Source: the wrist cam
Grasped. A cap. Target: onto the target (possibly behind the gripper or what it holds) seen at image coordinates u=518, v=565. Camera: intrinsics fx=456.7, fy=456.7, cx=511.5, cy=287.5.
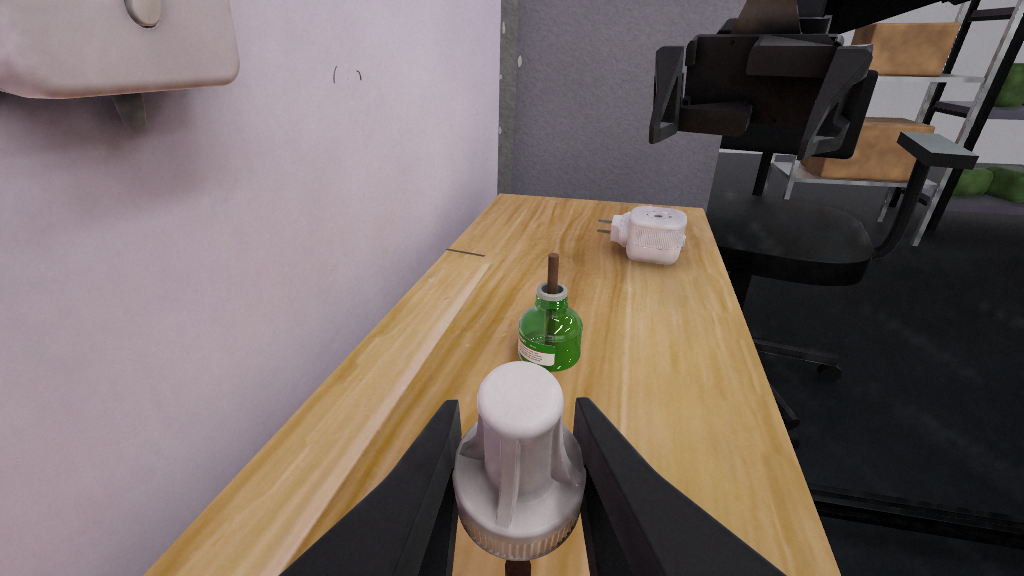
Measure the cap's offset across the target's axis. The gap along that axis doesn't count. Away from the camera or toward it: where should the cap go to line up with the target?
Away from it
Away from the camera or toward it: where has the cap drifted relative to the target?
Toward it
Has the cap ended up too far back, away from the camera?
No
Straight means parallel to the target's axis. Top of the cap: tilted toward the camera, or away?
Toward
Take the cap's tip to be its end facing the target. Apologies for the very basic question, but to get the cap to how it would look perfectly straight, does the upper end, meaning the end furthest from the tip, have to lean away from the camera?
Yes
